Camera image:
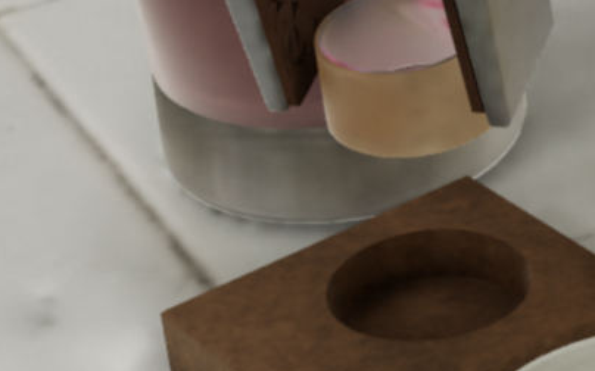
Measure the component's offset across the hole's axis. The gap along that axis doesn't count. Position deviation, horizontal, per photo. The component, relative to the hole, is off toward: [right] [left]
Right
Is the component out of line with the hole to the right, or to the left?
right
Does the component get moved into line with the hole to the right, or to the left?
left
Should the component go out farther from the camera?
No
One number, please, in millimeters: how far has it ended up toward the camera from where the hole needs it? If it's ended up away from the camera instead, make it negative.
-4 mm
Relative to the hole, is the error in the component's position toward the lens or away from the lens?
Away from the lens
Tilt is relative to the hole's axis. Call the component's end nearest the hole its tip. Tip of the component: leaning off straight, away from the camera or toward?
Away
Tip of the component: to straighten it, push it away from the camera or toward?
Toward
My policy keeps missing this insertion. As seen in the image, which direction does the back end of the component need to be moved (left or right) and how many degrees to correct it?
Right, 2 degrees
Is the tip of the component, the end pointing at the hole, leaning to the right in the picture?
Yes
